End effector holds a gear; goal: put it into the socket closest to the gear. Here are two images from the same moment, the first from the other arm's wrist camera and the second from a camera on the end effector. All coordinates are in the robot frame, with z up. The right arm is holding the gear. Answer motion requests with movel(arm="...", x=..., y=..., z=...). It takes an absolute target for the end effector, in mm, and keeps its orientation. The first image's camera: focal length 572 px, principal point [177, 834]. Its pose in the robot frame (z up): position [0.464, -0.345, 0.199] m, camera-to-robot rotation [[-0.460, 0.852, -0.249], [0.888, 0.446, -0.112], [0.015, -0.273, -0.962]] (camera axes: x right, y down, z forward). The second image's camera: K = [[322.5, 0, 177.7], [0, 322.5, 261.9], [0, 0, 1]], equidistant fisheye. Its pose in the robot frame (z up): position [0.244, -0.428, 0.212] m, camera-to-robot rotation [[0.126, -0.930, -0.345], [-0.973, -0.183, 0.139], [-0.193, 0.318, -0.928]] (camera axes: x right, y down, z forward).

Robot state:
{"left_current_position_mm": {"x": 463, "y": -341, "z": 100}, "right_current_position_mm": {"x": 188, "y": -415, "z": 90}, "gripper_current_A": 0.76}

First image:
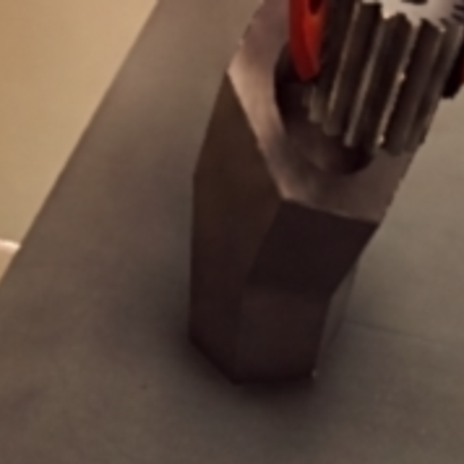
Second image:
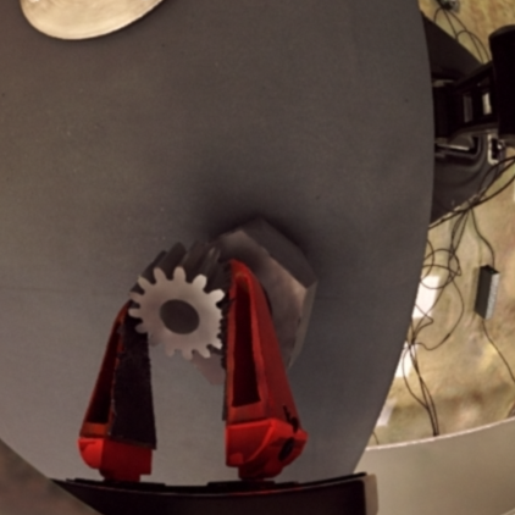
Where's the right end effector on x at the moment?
188 mm

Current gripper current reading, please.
0.76 A

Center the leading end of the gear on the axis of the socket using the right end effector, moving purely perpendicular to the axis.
movel(arm="right", x=178, y=-426, z=97)

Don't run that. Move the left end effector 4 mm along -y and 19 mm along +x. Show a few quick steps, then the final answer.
Now at {"x": 463, "y": -341, "z": 100}
Move by {"x": 19, "y": -4, "z": 0}
x: 463 + 19 = 482
y: -341 - 4 = -345
z: 100 + 0 = 100
=> movel(arm="left", x=482, y=-345, z=100)
